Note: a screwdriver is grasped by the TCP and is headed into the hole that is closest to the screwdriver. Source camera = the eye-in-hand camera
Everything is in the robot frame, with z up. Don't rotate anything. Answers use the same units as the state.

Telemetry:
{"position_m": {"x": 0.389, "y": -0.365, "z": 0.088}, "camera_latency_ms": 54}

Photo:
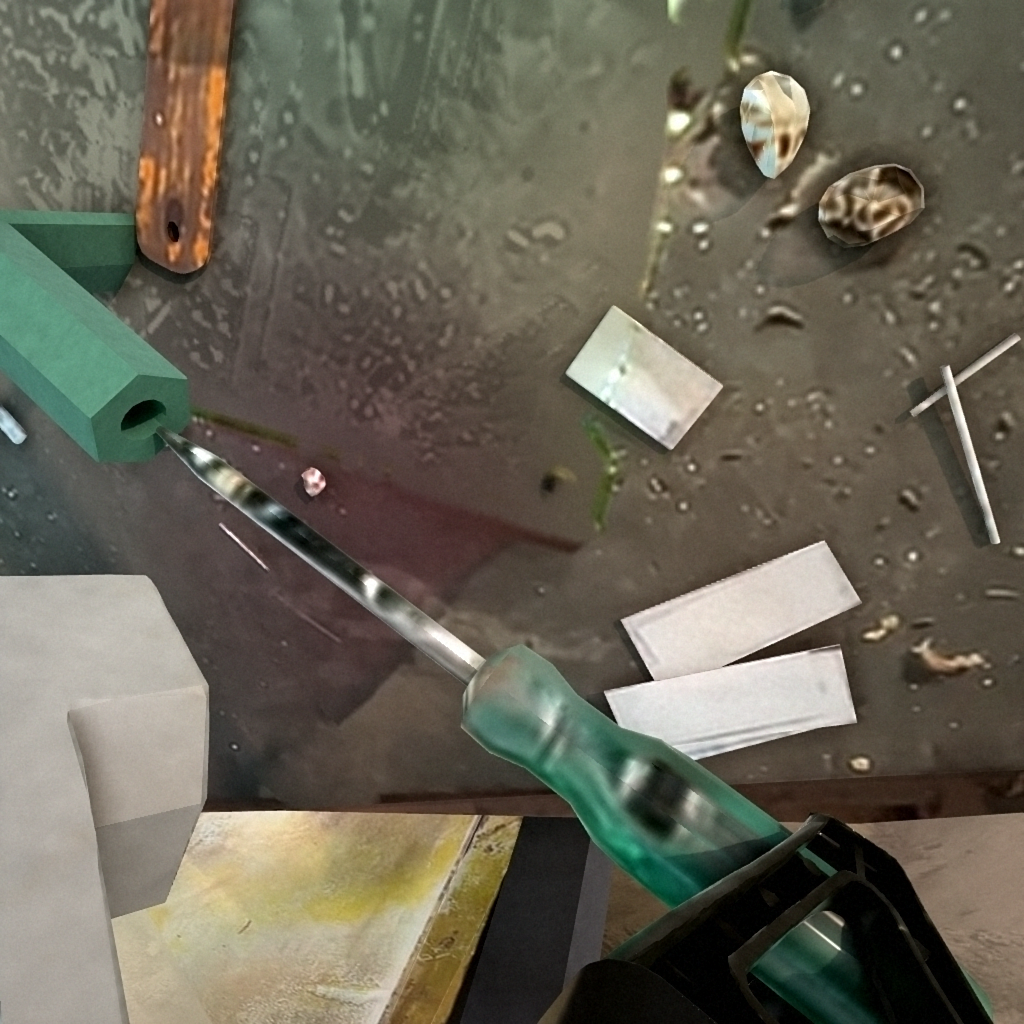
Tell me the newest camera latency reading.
54 ms
